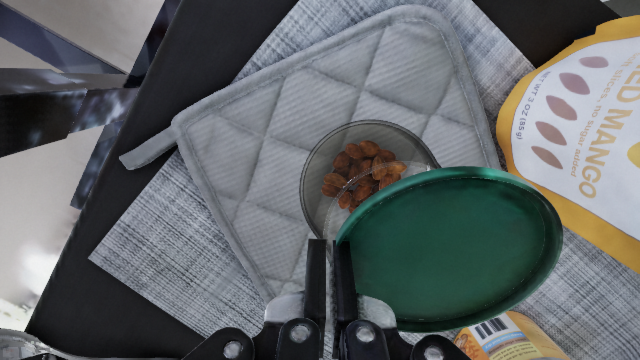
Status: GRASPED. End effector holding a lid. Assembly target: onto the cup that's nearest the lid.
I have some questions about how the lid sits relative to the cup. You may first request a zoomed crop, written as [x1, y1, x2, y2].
[240, 30, 570, 360]
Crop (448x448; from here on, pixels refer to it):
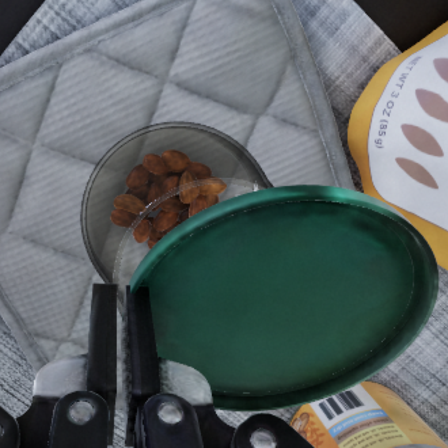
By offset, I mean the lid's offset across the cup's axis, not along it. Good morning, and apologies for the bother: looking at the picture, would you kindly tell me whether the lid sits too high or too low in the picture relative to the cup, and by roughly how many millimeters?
Too low, by 1 mm
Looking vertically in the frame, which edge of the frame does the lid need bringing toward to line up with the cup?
The top edge
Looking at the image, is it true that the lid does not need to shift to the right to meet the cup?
Yes
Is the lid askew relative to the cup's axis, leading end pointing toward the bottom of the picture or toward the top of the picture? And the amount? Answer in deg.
up, 22°
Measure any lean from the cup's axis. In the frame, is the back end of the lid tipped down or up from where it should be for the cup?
down
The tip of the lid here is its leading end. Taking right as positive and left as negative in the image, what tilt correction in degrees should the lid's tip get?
-2°
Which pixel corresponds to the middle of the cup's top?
(214, 277)
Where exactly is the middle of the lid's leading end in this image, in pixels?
(269, 308)
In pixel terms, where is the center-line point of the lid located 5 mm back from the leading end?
(274, 321)
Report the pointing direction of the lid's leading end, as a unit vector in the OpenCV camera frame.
[-0.01, -0.60, 0.80]
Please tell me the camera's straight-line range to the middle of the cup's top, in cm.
18.0 cm
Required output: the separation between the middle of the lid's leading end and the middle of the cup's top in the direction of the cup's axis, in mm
21 mm
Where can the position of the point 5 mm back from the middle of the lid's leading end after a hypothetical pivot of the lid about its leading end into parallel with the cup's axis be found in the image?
(276, 316)
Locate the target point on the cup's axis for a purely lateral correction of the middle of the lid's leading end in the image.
(232, 305)
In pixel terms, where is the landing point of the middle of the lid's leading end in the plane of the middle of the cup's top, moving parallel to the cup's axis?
(247, 280)
